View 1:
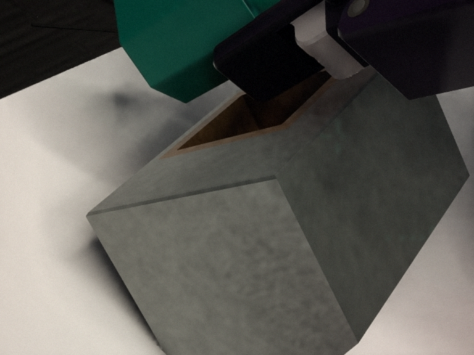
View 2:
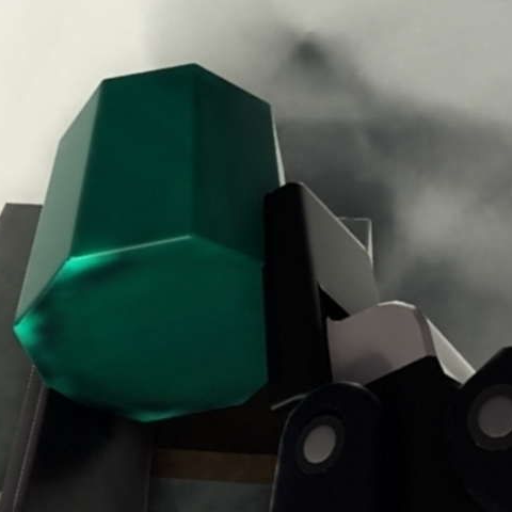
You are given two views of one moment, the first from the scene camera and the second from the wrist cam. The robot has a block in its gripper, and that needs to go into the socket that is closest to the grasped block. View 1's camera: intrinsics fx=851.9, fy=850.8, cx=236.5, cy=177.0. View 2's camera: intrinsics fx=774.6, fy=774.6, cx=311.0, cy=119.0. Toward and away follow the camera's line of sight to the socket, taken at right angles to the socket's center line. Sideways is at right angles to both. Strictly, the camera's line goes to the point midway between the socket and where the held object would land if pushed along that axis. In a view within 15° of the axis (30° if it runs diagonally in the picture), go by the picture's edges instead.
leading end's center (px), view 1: (244, 66)
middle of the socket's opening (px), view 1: (259, 108)
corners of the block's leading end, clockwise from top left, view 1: (204, 82), (307, 25), (290, 47), (182, 106)
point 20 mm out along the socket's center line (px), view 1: (230, 49)
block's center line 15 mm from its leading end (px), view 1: (216, 23)
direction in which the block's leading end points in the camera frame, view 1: [0.55, 0.80, 0.25]
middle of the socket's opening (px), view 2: (211, 337)
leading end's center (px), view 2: (195, 309)
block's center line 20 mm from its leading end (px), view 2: (167, 232)
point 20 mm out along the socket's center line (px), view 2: (191, 280)
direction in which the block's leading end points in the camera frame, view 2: [0.13, 0.77, 0.63]
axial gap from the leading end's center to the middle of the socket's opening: 14 mm
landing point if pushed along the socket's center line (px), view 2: (209, 347)
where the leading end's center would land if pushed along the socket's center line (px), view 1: (264, 106)
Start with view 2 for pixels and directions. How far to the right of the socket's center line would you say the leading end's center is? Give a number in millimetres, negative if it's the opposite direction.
-1
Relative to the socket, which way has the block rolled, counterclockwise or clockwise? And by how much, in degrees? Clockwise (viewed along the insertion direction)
14° counterclockwise
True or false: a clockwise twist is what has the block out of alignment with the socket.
False
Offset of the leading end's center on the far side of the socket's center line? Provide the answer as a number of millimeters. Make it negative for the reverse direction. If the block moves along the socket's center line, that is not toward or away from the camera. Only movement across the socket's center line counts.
-2
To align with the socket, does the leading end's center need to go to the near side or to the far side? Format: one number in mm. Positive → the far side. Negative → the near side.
2
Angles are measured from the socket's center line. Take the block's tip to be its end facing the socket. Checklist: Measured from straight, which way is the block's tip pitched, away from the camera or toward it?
The tip is pitched 7° toward the camera.
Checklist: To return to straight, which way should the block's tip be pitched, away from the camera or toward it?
The tip should be pitched 7° away from the camera.
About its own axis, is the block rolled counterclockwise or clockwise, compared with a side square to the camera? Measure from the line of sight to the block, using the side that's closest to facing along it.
clockwise
